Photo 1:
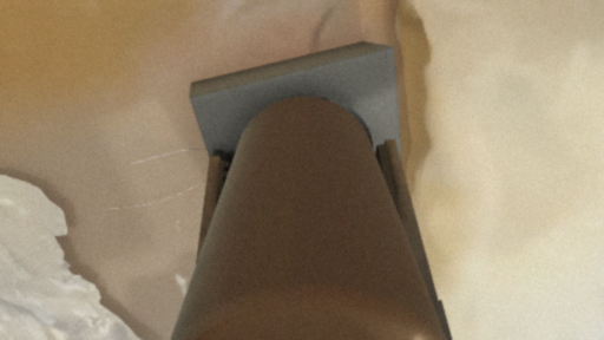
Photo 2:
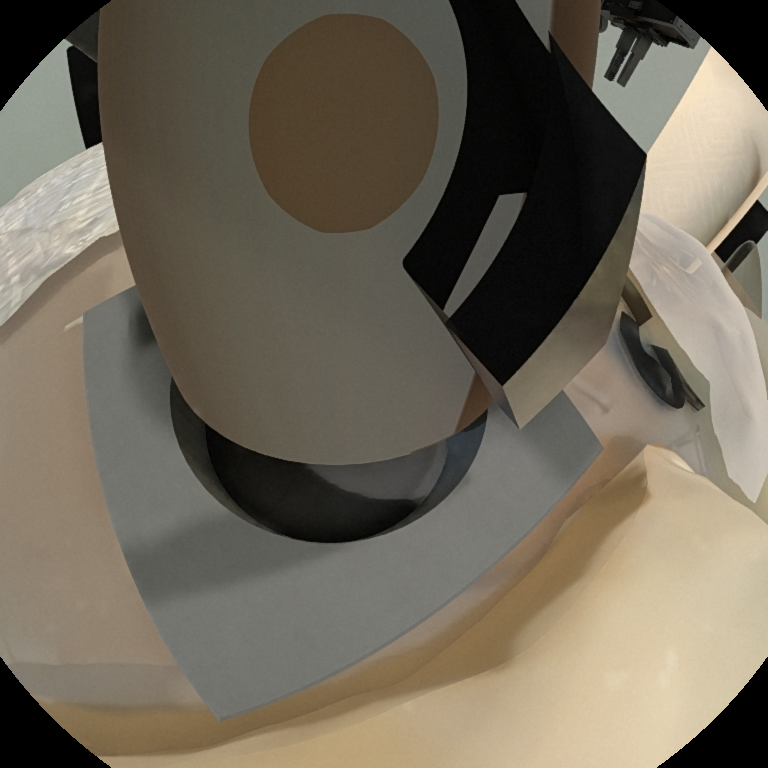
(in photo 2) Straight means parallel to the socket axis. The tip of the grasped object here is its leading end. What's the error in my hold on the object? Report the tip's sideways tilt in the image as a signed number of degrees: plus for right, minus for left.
6°
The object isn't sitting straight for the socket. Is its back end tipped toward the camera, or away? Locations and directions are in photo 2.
Away
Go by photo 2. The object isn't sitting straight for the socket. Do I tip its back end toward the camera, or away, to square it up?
Toward
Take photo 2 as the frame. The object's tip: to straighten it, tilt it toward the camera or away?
Away, by 13°.
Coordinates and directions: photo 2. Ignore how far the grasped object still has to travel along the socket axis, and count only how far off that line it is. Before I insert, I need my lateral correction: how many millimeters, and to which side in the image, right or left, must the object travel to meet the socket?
1.0 mm, left
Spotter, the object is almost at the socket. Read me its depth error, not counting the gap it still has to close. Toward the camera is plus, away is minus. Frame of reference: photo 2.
-6.3 mm
